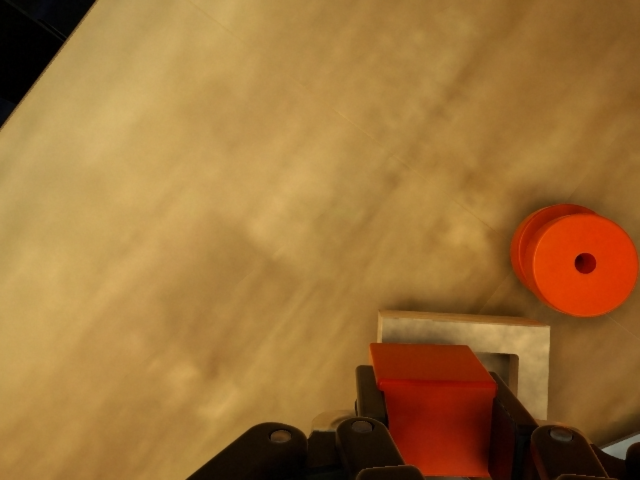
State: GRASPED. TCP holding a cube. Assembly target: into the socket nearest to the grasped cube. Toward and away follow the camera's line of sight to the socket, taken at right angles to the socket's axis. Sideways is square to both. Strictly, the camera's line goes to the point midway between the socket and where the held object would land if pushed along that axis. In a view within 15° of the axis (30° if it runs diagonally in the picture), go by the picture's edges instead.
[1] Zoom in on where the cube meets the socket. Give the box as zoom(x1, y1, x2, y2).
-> zoom(270, 110, 640, 480)
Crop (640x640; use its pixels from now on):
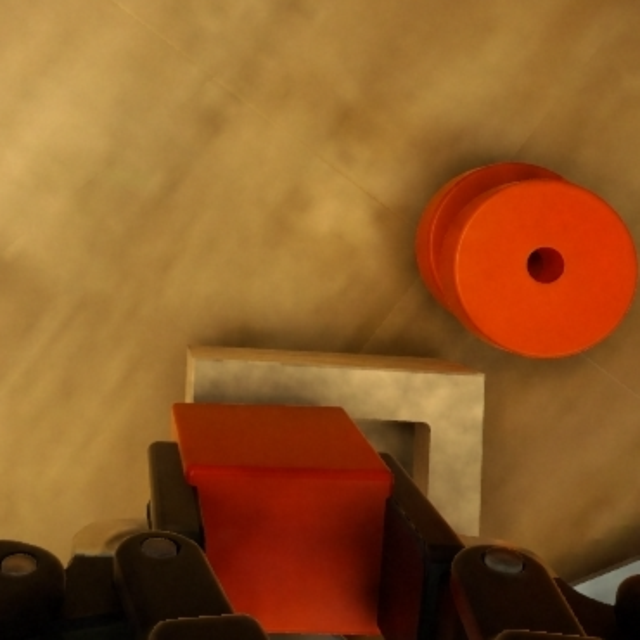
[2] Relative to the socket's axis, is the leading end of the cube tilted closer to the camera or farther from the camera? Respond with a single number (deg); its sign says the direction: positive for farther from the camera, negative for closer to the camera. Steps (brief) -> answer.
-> Leading end at (254, 472)
30 mm back along its center line: (283, 546)
If it were straight, that would be at (275, 518)
The difference has a component of 29.2 px farther from the camera
At about 6.3 px/mm, that's 29.2 / 6.3 = 4.6 mm
Its tail end leans asin(4.6 / 30) = 9° that way, so its leading end points closer to the camera
Final answer: -9
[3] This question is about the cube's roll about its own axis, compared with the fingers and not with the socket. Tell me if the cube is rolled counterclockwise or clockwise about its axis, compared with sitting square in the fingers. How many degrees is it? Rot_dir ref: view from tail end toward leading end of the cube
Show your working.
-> Across its leading end, its midline runs from (169, 470) to (339, 475)
Square in the fingers, that would run from (169, 469) to (339, 476)
So it's rolled about 1° counterclockwise
Final answer: 1° counterclockwise
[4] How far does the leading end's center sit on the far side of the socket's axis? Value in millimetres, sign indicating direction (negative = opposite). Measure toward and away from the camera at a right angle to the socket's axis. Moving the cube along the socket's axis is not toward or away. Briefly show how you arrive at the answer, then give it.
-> Leading end at (254, 472), socket at (327, 502)
Gap along the axis ≈ 4.5 mm
Pushed straight in, it lands at (251, 467)
Its miss has a component of 67.8 px closer to the camera
Scale that way ≈ 5.11 px/mm
Offset = 67.8 / 5.11 = 13.3 mm
Final answer: -13.3
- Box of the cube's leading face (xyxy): [167, 400, 343, 544]
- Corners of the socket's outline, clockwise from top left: (232, 410), (430, 422), (424, 596), (225, 582)
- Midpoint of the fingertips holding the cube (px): (265, 496)
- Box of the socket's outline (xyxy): [225, 410, 430, 596]
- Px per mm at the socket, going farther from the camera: 5.1
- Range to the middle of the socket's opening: 19.4 cm
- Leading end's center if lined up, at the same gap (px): (331, 509)
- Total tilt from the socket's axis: 9°
